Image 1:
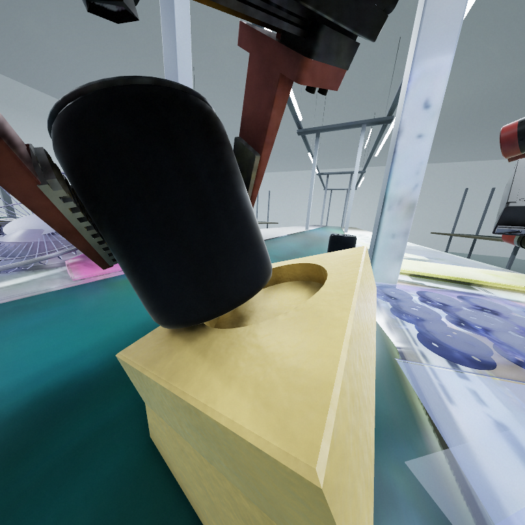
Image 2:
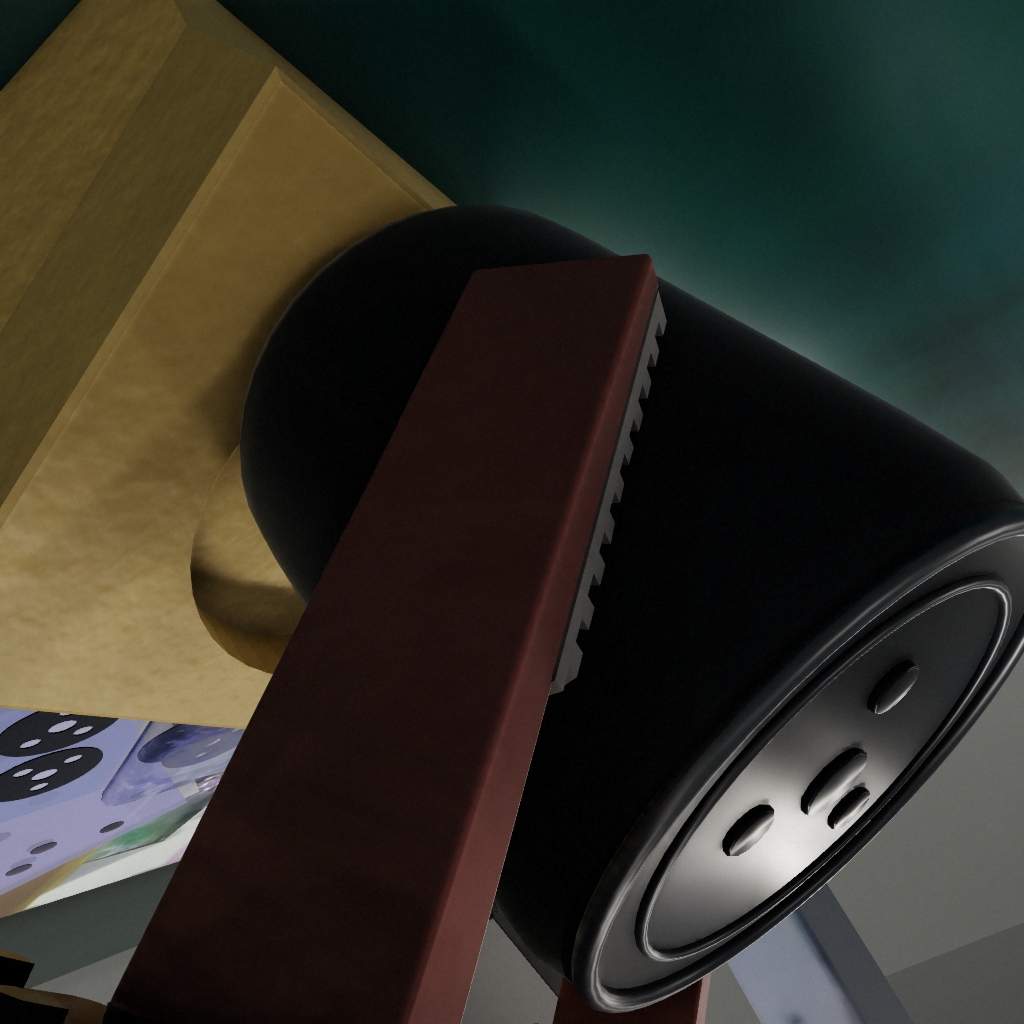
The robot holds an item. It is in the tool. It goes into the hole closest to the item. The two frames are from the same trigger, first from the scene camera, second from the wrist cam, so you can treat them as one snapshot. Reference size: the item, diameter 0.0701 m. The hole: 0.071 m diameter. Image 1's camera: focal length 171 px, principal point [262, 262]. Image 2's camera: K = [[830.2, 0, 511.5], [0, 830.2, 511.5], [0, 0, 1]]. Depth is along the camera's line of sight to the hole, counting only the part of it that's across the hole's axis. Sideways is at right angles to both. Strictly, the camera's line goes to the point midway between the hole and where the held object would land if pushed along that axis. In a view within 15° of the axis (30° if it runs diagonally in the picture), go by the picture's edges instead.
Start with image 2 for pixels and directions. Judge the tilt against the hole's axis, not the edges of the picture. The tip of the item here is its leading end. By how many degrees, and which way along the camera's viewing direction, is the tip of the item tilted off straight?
2.1° away from the camera
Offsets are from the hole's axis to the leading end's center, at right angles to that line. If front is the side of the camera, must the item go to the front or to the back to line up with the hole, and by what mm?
To the back, 15.2 mm.
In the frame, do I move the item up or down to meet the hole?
down
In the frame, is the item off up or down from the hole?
up
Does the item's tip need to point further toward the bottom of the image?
Yes
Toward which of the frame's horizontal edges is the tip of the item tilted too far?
Toward the top edge
